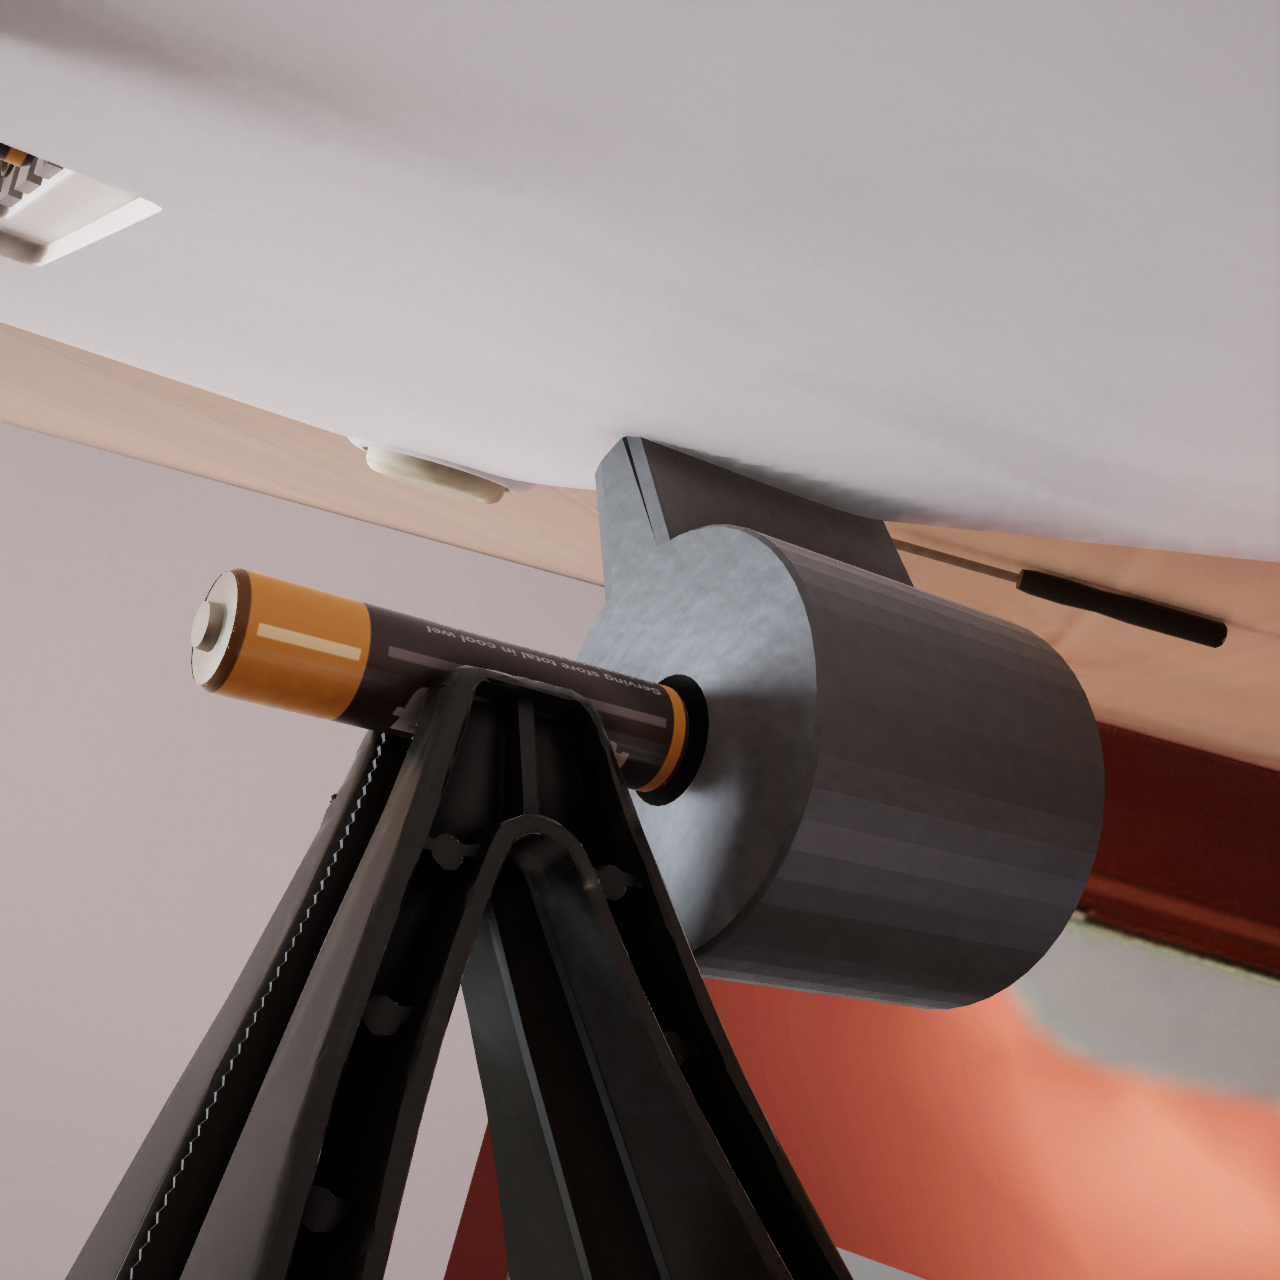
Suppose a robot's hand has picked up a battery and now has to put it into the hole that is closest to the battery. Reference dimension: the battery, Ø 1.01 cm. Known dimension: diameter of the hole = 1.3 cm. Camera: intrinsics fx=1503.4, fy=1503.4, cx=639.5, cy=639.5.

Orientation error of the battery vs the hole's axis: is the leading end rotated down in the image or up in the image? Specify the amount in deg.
Down, 0.3°
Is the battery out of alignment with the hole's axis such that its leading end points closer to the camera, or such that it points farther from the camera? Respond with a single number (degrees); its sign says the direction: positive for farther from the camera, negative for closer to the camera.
-0.3
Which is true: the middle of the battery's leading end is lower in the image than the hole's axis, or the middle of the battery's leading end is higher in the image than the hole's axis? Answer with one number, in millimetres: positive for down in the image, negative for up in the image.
0
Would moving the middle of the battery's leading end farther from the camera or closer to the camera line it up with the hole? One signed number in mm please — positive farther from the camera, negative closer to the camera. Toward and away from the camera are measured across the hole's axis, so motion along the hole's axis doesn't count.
3
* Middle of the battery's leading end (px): [660, 740]
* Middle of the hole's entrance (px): [667, 739]
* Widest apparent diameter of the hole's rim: 135 px
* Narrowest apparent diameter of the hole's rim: 76 px
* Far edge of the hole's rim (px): [631, 730]
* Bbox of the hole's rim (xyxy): [628, 674, 708, 805]
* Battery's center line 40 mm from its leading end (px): [258, 638]
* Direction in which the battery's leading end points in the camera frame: [0.81, 0.24, 0.54]
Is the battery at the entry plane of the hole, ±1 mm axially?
No
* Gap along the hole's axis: 3 mm
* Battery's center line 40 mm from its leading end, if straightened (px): [258, 641]
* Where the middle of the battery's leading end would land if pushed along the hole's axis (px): [685, 746]
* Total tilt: 0.4°
